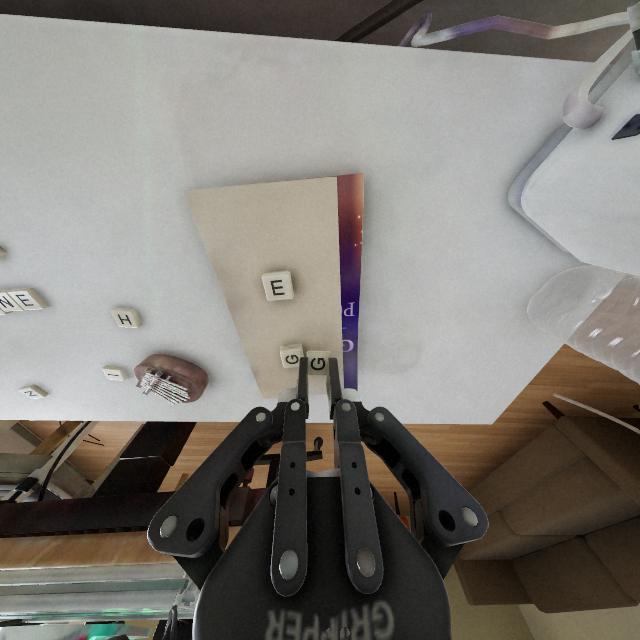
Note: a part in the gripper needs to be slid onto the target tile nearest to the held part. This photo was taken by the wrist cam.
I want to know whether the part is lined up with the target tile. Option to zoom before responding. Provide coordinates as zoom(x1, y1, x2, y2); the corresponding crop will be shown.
zoom(250, 310, 360, 420)
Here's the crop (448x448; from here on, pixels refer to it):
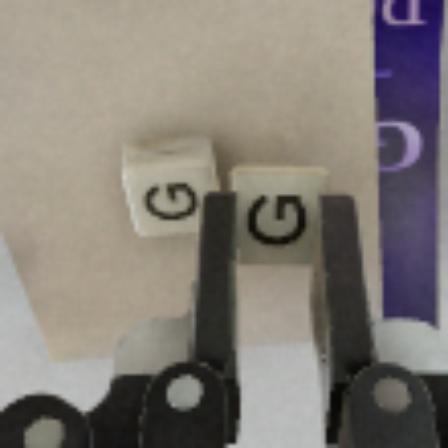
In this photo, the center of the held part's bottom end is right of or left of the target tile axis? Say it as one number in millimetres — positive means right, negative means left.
22.1
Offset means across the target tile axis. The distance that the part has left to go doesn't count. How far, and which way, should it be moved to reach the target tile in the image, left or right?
22.1 mm left
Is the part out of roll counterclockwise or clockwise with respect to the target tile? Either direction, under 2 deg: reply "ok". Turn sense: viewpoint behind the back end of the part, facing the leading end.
clockwise
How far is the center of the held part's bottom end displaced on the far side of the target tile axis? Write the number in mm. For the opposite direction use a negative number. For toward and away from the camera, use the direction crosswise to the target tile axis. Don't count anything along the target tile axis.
-8.7
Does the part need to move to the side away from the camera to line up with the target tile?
Yes
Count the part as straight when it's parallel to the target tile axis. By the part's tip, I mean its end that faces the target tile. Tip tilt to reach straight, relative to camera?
25° toward the camera.
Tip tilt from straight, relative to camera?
25° away from the camera.
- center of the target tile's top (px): [172, 203]
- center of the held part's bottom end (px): [278, 212]
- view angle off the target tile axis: 44 deg
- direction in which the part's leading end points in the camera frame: [-0.05, -0.12, 0.99]
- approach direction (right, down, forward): [-0.02, -0.53, 0.85]
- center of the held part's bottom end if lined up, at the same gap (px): [167, 237]
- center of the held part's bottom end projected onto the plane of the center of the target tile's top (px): [277, 179]
